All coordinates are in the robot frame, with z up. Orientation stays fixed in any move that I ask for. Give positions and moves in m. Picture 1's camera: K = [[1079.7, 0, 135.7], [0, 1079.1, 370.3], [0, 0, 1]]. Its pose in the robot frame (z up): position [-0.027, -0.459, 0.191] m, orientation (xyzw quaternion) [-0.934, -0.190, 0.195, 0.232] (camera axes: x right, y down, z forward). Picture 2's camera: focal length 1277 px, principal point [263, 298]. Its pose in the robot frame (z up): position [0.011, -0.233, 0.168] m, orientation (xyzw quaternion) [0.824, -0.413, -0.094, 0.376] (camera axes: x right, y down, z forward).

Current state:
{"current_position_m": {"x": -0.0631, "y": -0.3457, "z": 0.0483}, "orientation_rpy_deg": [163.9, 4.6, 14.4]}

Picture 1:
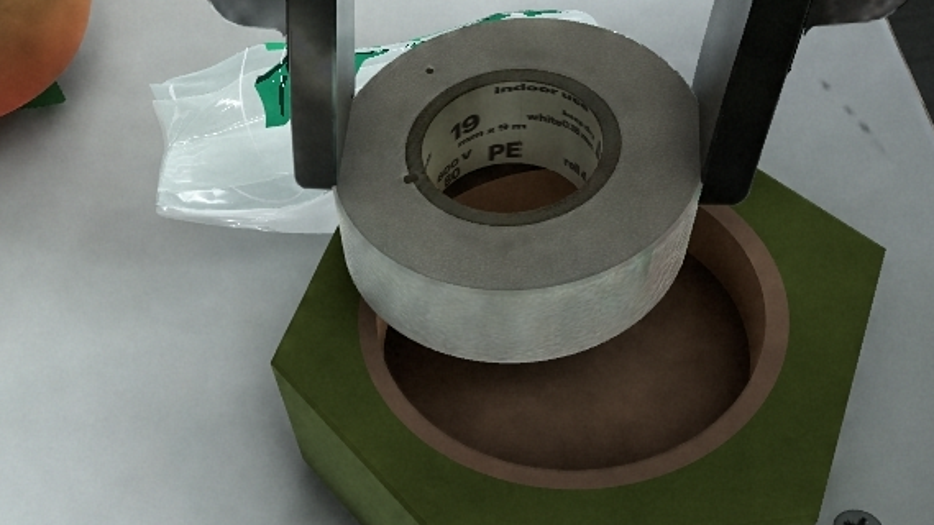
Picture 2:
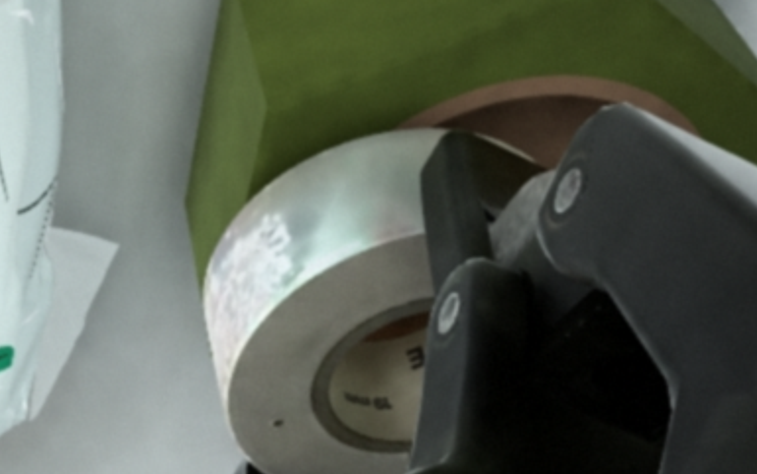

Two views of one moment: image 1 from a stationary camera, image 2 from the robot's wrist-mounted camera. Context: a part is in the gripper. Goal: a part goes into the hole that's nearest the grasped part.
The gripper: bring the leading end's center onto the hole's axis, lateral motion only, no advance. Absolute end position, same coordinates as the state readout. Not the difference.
{"x": -0.0507, "y": -0.3587, "z": 0.0483}
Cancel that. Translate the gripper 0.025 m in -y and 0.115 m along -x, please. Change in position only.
{"x": -0.1150, "y": -0.0250, "z": 0.0000}
